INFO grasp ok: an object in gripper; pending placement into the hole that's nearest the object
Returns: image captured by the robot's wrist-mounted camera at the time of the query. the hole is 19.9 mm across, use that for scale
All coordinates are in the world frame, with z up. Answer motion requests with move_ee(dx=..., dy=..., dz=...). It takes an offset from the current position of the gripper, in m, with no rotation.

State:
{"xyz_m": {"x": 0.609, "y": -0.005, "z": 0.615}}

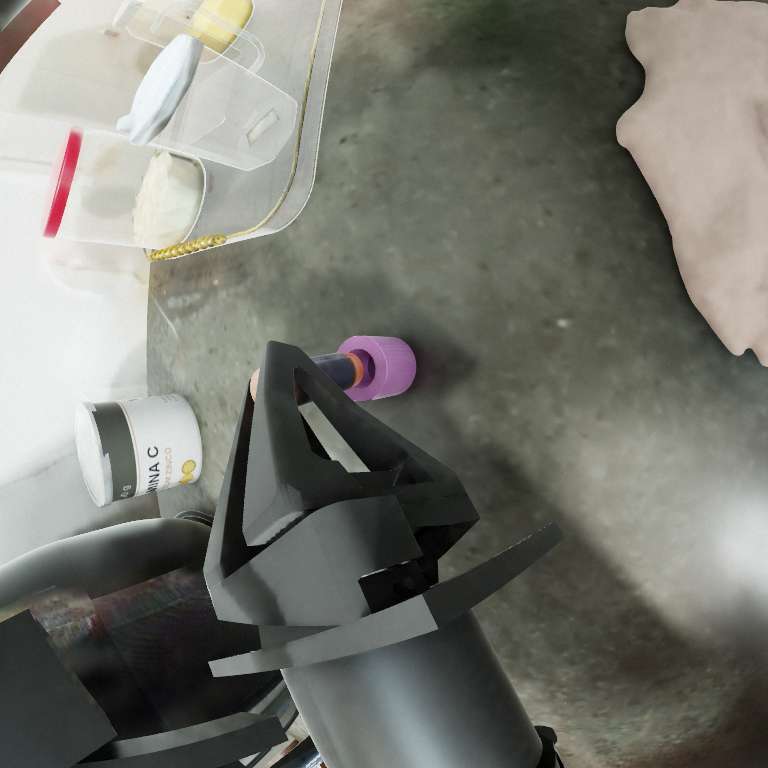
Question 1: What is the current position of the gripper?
{"x": 0.609, "y": -0.005, "z": 0.615}
